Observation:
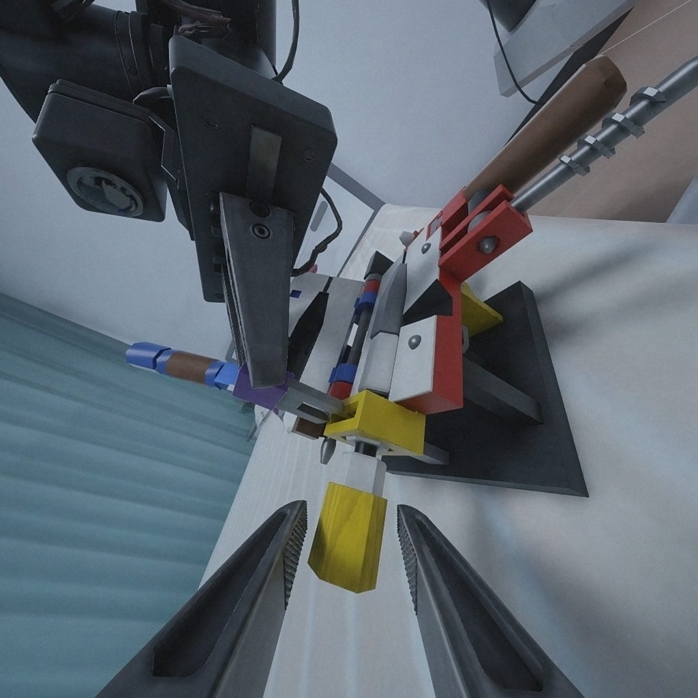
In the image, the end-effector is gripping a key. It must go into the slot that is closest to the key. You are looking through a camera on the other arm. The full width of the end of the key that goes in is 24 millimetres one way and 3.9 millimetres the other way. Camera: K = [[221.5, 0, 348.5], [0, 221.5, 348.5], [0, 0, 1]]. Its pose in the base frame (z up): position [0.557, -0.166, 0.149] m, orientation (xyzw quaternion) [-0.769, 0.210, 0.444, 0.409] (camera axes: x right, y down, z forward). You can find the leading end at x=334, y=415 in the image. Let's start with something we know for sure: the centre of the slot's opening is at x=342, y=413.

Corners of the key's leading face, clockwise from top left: x=324, y=419, x=347, y=405, x=345, y=411, x=323, y=424
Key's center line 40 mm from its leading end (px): x=246, y=378
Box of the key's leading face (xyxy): [323, 405, 347, 424]
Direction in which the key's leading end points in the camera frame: [0.85, 0.45, 0.27]
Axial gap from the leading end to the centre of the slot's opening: 1 mm
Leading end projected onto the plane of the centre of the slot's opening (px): x=335, y=416
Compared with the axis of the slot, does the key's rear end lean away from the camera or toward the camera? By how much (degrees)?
0°
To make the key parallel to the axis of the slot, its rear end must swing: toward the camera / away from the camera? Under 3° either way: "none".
none
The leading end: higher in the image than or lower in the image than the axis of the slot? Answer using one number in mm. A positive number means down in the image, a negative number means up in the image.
2
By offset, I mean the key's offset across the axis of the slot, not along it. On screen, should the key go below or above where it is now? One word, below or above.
above
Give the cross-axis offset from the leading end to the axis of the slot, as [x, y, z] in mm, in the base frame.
[6.3, -2.8, 0.0]
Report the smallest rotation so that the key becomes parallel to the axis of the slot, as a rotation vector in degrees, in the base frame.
[0, 0, 0]
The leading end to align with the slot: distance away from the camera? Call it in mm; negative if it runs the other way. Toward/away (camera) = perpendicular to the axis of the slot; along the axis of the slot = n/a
-7
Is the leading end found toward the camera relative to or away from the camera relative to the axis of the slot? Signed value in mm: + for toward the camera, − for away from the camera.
-7
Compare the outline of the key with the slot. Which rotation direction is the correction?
Clockwise
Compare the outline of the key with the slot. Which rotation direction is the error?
Counterclockwise
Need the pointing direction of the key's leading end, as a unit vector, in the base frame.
[0.00, -0.01, -1.00]
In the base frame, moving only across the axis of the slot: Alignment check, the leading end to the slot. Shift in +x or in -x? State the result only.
+x
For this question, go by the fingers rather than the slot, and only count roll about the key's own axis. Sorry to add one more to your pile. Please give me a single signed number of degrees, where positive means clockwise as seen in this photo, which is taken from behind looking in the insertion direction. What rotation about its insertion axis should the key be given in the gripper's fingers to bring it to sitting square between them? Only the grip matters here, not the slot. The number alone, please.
9
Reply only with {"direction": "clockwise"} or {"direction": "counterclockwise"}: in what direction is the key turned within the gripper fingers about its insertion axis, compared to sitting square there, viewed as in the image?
{"direction": "counterclockwise"}
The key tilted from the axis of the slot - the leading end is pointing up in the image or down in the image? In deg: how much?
0°
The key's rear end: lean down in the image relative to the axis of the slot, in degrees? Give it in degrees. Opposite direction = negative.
0
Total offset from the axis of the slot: 7 mm
